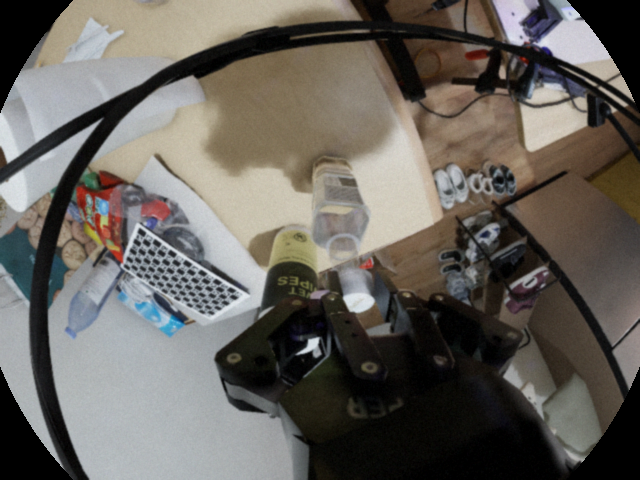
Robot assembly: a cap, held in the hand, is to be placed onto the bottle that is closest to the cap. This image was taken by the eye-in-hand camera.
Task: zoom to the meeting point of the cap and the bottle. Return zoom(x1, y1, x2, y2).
zoom(280, 220, 380, 320)
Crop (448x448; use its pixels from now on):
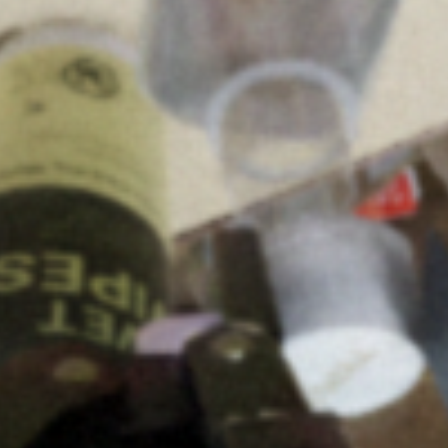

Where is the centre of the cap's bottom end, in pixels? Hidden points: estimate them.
(320, 271)

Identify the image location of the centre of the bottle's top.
(292, 189)

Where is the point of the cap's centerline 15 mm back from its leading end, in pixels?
(331, 343)

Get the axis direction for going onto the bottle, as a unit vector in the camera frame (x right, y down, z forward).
[-0.01, -0.60, 0.80]

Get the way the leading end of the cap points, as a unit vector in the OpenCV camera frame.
[-0.04, -0.69, 0.72]

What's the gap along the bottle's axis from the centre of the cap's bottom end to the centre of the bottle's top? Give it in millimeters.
25.7 mm

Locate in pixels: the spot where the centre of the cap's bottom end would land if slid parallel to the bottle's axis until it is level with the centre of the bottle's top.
(306, 174)

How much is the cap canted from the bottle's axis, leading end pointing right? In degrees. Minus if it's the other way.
0

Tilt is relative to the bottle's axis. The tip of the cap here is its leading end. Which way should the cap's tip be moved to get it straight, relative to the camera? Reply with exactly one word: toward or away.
away

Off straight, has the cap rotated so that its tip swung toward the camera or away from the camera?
Toward the camera

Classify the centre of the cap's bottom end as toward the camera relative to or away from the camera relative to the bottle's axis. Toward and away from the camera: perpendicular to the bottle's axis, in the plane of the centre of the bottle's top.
toward

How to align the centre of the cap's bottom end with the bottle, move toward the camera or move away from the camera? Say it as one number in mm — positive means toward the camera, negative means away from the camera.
-3.4
